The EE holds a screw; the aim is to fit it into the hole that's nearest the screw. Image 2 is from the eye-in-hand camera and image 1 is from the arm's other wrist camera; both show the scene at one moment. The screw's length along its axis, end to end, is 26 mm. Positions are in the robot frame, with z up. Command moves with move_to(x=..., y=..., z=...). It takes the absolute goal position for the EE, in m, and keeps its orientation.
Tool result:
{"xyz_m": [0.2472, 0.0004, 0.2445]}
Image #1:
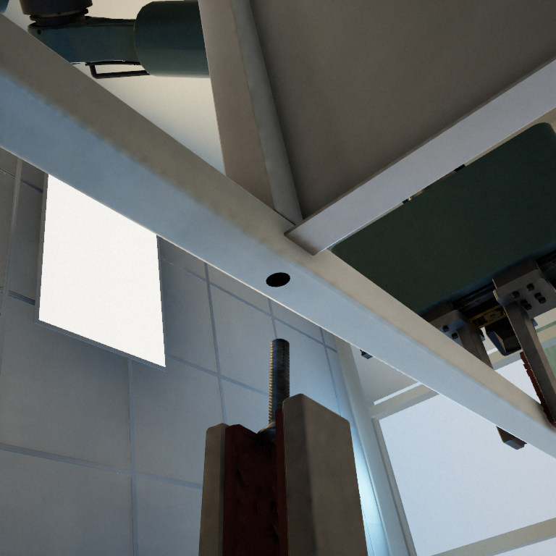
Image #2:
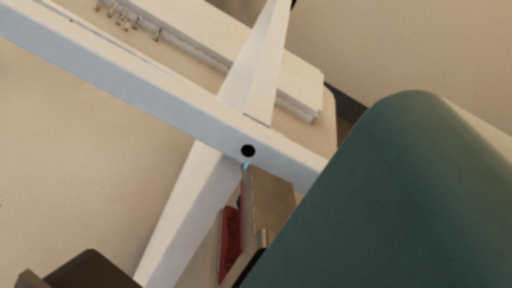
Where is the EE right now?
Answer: [0.2472, 0.0004, 0.2445]
